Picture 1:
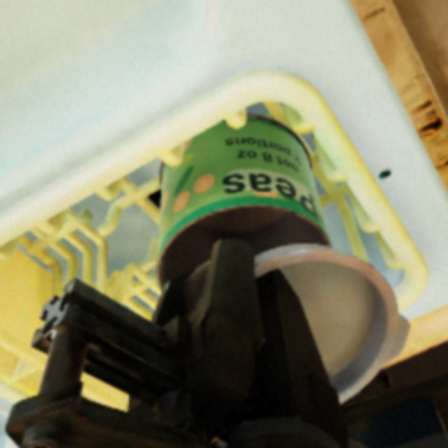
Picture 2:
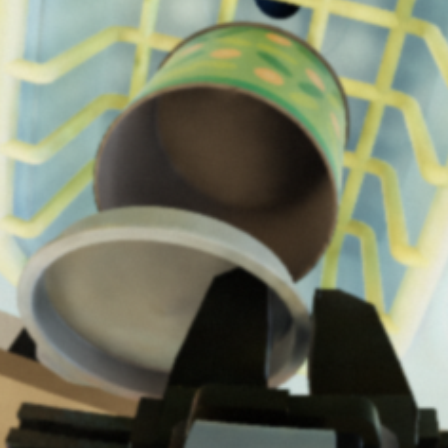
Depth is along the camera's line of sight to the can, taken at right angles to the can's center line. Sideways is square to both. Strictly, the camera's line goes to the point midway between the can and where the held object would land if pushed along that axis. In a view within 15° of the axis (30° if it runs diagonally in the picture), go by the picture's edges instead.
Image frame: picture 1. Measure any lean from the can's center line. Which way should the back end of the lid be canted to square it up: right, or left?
It should be canted left.

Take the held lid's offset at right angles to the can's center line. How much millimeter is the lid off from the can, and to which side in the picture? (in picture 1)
12.3 mm to the right

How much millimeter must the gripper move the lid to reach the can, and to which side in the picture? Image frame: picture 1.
12.3 mm to the left

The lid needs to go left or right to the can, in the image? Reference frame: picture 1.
Left

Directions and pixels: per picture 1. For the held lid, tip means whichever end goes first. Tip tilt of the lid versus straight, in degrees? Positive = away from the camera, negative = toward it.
+12°

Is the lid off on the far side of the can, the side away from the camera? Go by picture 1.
No
